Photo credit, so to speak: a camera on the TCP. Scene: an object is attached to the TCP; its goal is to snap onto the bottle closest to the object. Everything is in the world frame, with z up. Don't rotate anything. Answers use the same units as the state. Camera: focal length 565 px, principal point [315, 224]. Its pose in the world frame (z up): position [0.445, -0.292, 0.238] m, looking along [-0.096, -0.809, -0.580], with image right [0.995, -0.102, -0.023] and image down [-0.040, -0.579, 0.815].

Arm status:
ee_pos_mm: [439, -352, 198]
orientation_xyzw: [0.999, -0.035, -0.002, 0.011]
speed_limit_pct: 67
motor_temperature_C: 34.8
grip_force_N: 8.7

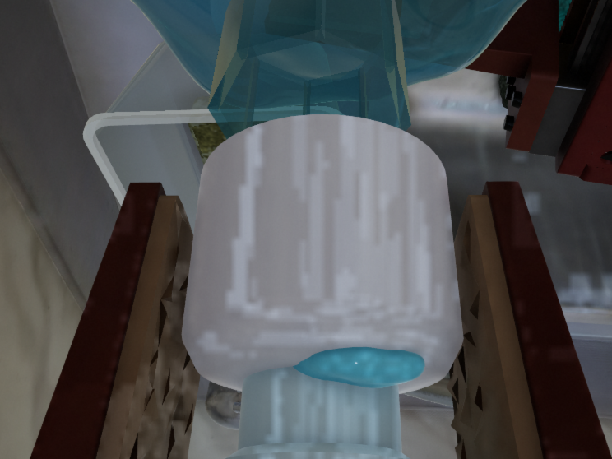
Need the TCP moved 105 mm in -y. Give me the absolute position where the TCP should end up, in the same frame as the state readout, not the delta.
[439, -457, 198]
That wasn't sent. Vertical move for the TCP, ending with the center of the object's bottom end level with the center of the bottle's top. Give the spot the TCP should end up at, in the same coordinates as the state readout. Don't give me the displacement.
[439, -352, 191]
